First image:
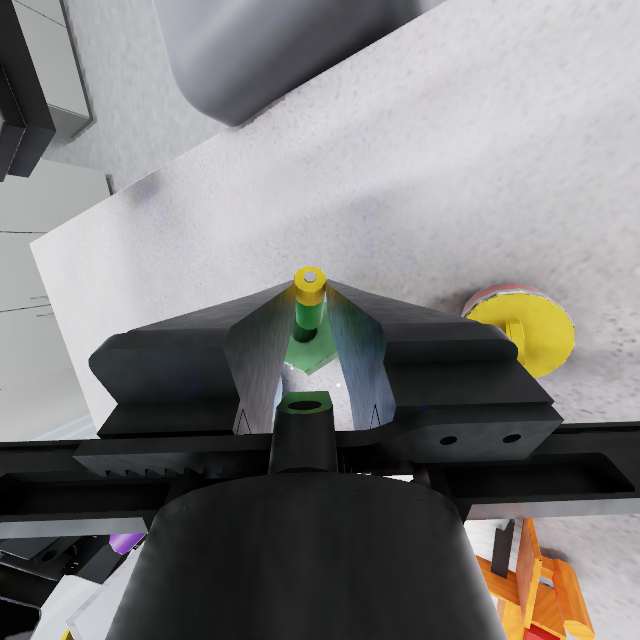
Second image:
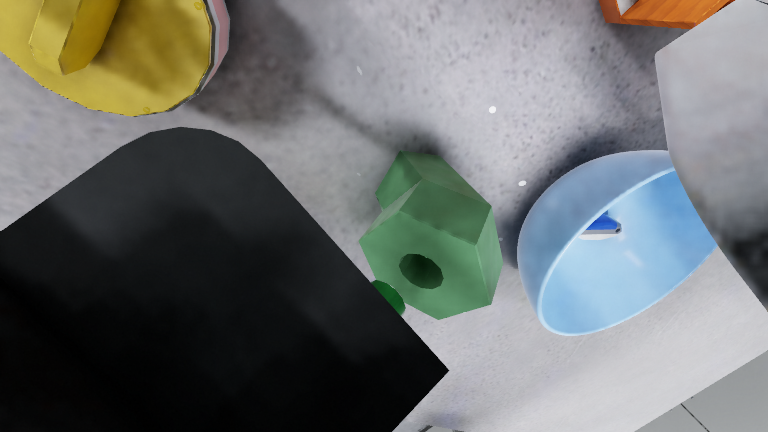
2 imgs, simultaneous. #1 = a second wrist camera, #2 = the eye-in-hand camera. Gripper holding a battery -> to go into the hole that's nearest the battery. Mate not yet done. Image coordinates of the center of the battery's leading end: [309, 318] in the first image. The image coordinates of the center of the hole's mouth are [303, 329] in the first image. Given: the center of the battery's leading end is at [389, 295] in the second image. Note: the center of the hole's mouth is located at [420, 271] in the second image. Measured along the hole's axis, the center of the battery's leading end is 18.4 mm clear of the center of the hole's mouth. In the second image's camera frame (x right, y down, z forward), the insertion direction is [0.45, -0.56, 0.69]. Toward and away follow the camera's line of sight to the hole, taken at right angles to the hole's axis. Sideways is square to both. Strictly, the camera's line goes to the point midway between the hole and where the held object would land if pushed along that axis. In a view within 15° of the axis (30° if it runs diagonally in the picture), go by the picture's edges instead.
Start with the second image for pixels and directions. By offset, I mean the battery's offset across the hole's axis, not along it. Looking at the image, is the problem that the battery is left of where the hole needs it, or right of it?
It's left of it.
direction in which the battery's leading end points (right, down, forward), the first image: [-0.05, 0.45, 0.89]
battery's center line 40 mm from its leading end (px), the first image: [309, 283]
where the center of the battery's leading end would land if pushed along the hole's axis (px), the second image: [408, 263]
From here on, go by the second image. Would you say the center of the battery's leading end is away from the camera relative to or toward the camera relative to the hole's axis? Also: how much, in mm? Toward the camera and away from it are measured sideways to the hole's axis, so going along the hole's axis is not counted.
toward, 1 mm
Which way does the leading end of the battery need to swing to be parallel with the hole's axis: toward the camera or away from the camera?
away
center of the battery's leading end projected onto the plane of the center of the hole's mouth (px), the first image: [311, 327]
